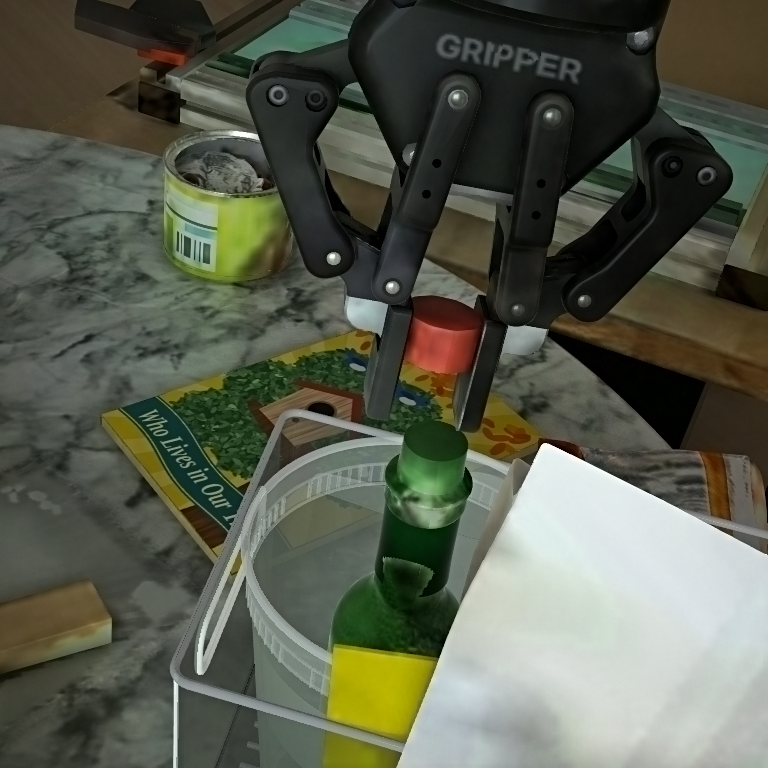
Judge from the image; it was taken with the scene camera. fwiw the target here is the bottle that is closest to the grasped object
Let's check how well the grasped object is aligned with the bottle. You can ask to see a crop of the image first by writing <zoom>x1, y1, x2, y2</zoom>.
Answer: <zoom>310, 260, 570, 520</zoom>
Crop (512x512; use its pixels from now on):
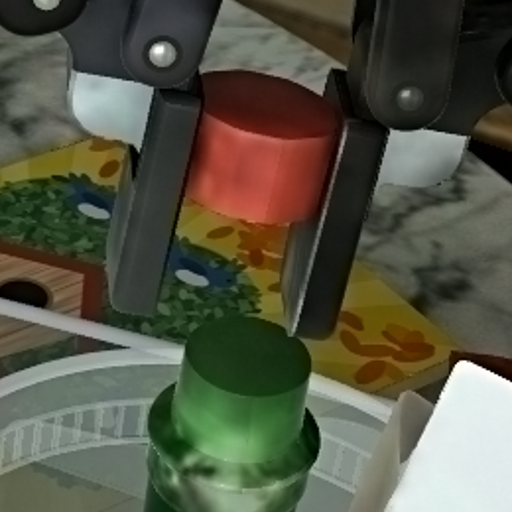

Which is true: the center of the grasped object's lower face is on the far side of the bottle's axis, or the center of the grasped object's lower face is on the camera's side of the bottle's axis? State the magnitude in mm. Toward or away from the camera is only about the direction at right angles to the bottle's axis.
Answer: far side, 2.3 mm

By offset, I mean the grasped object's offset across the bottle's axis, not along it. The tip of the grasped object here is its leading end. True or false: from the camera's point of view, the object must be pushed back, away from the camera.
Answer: False

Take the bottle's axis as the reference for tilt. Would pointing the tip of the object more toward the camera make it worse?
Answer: Yes

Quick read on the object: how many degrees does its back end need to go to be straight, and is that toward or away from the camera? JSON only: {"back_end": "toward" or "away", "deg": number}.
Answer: {"back_end": "toward", "deg": 9}

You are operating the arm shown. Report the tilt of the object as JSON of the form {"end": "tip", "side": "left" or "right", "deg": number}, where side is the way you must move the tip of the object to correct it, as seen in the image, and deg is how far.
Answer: {"end": "tip", "side": "right", "deg": 4}

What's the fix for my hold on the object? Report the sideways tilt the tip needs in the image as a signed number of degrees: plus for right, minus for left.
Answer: 4°

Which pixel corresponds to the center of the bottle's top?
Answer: (248, 355)

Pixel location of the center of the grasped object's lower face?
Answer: (244, 187)

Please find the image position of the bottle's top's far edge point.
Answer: (255, 315)

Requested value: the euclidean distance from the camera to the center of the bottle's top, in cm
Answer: 40.0 cm

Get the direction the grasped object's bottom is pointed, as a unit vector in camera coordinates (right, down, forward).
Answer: [-0.20, 0.87, 0.46]

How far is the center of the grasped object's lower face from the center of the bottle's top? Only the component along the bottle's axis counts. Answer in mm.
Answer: 29.9 mm

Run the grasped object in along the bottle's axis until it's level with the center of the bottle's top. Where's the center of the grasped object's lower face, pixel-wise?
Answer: (217, 340)

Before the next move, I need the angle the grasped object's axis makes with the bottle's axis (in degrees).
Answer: 10°
